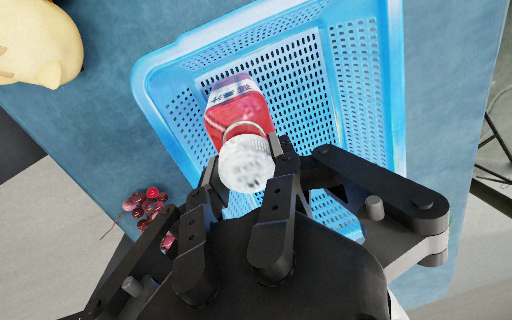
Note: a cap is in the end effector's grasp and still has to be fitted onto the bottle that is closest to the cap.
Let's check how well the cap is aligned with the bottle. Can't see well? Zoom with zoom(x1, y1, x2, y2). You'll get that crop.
zoom(210, 110, 310, 210)
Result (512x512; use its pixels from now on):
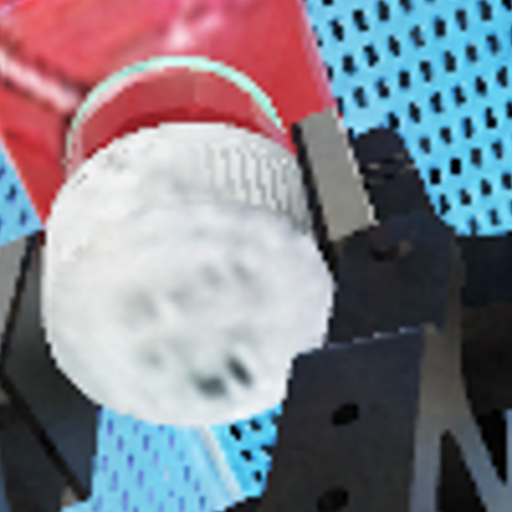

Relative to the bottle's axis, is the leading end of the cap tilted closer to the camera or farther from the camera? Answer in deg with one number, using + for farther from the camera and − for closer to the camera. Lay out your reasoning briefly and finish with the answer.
If it were straight, the cap would be seen about 29° from end-on
It's seen about 37° from end-on
Its rear end leans 37 - 29 = 8° farther from the camera, so its leading end points closer to the camera
Answer: -8

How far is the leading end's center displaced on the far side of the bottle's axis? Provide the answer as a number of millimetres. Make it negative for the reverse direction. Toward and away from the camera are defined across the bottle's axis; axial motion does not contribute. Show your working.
Leading end at [190, 246], bottle at [186, 217]
Gap along the axis ≈ 4.9 mm
Pushed straight on, it lands at [187, 230]
Its miss has a component of 12.9 px farther from the camera
Scale that way ≈ 6.19 px/mm
Offset = 12.9 / 6.19 = 2.1 mm
Answer: 2.1

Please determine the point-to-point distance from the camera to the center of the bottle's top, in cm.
15.8 cm

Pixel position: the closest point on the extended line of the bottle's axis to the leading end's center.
[189, 233]

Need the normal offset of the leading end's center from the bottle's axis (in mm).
2.1 mm
